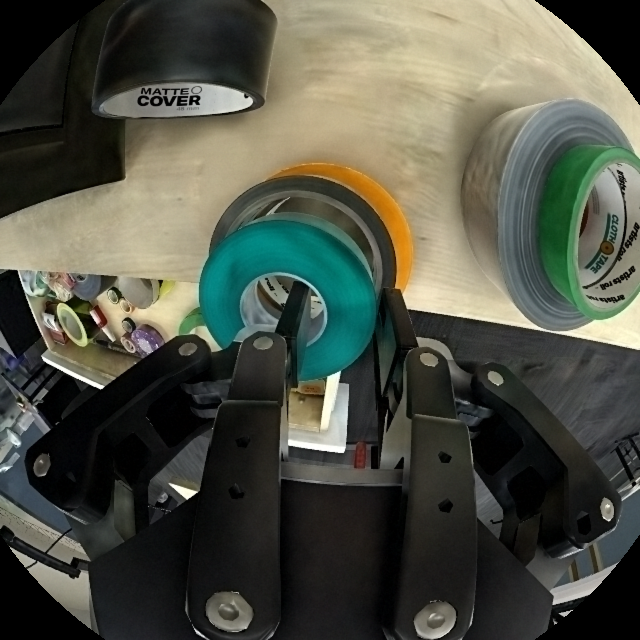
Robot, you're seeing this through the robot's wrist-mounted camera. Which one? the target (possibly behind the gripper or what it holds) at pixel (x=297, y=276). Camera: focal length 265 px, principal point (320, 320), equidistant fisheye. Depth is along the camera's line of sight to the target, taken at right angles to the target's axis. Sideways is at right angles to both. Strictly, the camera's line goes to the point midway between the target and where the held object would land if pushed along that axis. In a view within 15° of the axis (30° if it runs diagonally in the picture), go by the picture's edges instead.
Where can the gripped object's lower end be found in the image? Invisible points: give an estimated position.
(291, 292)
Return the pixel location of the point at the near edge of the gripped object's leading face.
(328, 220)
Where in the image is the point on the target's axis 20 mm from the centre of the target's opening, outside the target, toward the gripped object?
(288, 294)
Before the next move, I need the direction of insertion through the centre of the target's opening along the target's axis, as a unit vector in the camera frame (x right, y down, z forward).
[0.12, -0.52, 0.85]
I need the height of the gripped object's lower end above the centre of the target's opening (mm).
10.8 mm
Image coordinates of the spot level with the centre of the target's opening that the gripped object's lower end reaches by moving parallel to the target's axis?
(296, 283)
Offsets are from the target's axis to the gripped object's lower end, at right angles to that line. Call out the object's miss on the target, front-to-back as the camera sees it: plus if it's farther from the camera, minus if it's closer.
+3.7 mm
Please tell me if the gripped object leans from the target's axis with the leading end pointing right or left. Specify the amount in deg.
left, 1.2 deg
